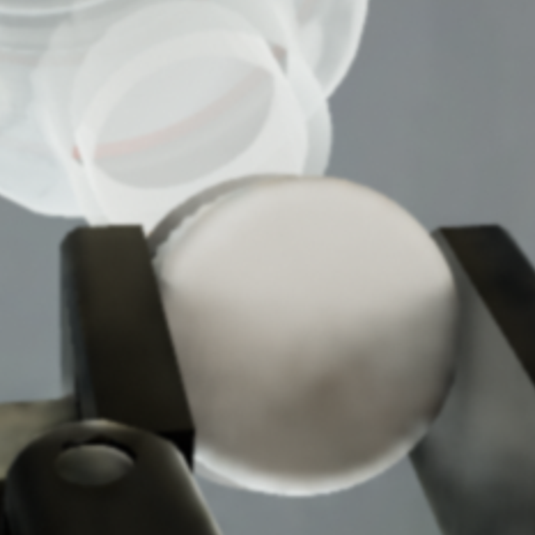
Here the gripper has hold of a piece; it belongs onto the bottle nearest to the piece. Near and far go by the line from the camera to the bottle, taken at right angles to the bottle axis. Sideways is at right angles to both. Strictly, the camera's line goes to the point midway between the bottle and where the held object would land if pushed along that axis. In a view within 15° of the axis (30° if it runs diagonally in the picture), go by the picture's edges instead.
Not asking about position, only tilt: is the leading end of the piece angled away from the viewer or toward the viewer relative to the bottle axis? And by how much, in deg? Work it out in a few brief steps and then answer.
Leading end at (267, 333)
10 mm back along its center line: (290, 336)
If it were straight, that would be at (294, 397)
The difference has a component of 47.7 px toward the viewer
At about 9.74 px/mm, that's 47.7 / 9.74 = 4.9 mm
Its back end leans asin(4.9 / 10) = 29° that way, so its leading end points away from the viewer
Answer: away, 29°
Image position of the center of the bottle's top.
(199, 158)
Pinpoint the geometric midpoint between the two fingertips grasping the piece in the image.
(272, 327)
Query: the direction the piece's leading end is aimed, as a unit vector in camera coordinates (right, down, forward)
[-0.02, -0.14, 0.99]
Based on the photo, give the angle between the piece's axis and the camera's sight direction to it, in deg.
11°
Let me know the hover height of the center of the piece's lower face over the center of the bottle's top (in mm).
33.2 mm
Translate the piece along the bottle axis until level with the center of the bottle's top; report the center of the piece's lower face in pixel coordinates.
(192, 156)
